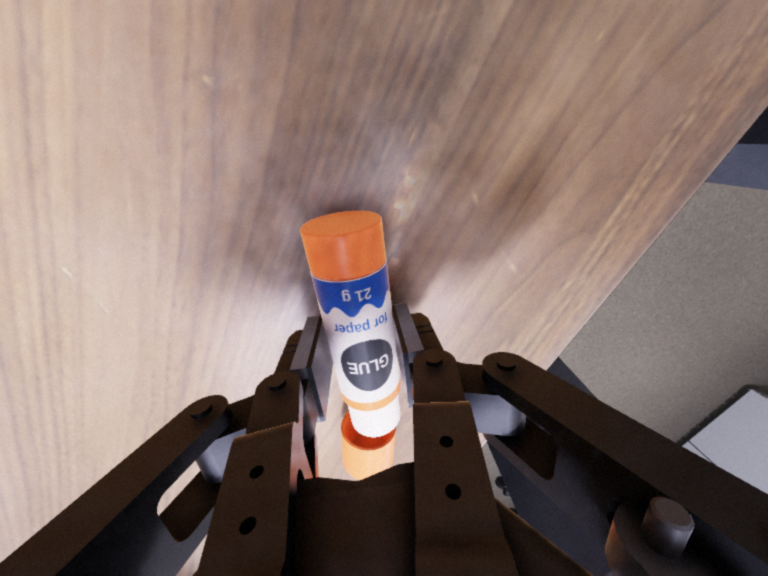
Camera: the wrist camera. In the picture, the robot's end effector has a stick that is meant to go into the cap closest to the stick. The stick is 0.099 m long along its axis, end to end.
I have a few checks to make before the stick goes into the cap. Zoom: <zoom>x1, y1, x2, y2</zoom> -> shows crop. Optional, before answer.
<zoom>250, 270, 470, 490</zoom>
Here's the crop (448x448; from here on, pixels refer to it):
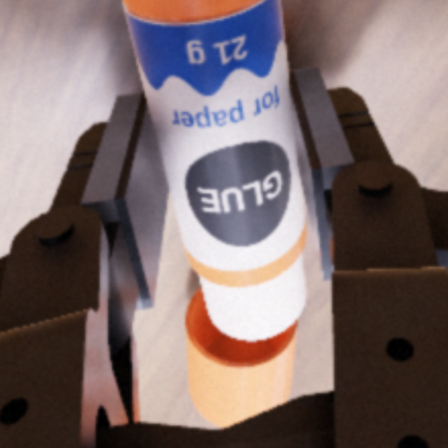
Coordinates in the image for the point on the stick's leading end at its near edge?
[255, 340]
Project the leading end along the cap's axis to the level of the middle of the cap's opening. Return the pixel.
[255, 313]
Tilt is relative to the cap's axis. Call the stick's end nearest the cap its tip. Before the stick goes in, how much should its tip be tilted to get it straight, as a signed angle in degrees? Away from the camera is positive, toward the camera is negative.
-3°
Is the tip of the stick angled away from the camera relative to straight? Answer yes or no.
yes
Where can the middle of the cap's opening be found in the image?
[241, 315]
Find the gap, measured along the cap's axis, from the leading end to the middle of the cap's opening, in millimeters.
6.6
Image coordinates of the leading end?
[256, 294]
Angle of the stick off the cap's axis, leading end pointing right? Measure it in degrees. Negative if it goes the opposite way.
8
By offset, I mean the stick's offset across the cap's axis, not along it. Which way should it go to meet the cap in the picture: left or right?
Left
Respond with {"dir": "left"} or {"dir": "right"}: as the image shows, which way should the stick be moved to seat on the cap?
{"dir": "left"}
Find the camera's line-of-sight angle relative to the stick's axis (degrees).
39
